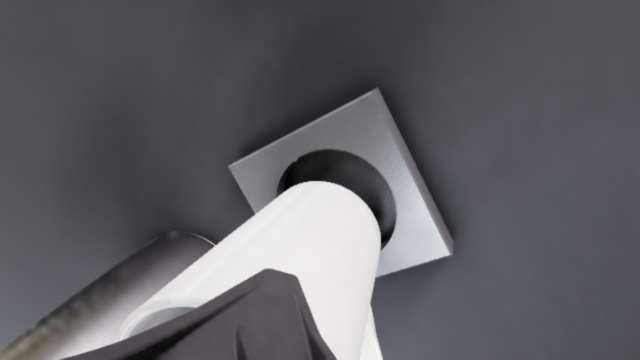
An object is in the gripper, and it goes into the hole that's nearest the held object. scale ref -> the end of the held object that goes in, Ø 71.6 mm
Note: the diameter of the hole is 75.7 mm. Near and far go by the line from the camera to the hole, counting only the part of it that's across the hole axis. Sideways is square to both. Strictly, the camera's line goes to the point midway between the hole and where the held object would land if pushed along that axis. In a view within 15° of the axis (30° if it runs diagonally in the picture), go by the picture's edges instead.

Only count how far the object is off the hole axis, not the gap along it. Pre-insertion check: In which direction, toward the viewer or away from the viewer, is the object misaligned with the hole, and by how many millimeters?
Away from the viewer, 14.2 mm
